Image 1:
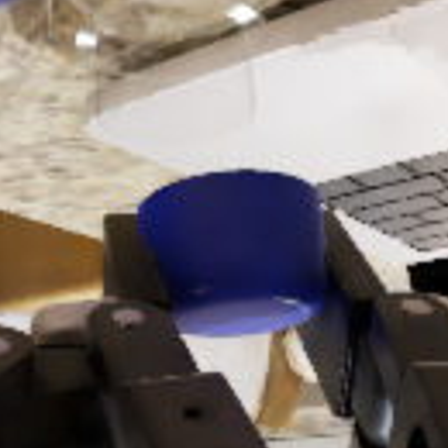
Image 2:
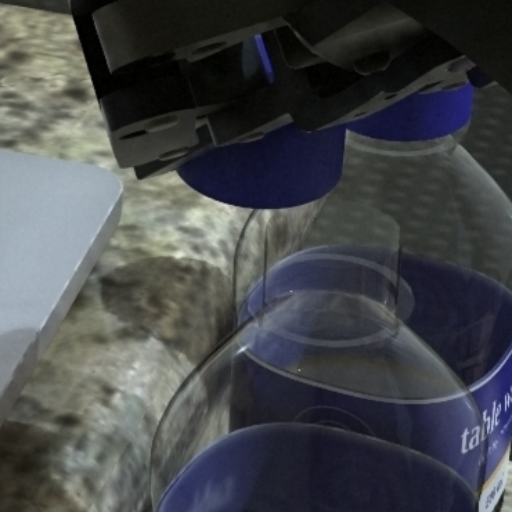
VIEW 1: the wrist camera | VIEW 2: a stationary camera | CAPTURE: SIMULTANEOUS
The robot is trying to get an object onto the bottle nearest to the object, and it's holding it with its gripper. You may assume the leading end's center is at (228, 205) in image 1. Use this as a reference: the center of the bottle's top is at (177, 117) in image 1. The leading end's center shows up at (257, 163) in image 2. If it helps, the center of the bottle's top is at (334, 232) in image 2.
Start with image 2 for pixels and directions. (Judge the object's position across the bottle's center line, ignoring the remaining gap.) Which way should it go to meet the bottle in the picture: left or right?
Right

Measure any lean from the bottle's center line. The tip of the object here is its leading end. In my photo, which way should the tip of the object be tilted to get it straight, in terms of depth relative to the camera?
Toward the camera

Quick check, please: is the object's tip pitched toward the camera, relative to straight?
No

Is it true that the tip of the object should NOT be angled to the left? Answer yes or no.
yes

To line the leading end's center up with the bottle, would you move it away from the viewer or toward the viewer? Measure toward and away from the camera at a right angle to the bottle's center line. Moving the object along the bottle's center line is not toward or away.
Toward

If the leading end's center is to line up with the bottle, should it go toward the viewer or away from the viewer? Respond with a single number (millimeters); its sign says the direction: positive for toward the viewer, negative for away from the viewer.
4.5
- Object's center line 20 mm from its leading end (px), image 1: (238, 319)
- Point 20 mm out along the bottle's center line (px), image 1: (184, 237)
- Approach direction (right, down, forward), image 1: [-0.02, -0.98, 0.22]
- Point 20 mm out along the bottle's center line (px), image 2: (340, 137)
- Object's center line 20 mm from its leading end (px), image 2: (265, 69)
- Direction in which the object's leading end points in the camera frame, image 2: [-0.10, 0.80, 0.58]
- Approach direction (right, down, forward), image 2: [-0.06, 0.85, 0.53]
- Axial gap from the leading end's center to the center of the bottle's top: 11.2 mm
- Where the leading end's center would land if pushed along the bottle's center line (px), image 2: (255, 216)
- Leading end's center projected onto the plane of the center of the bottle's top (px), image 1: (223, 144)

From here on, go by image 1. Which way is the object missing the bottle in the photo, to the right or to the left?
It's missing it to the right.
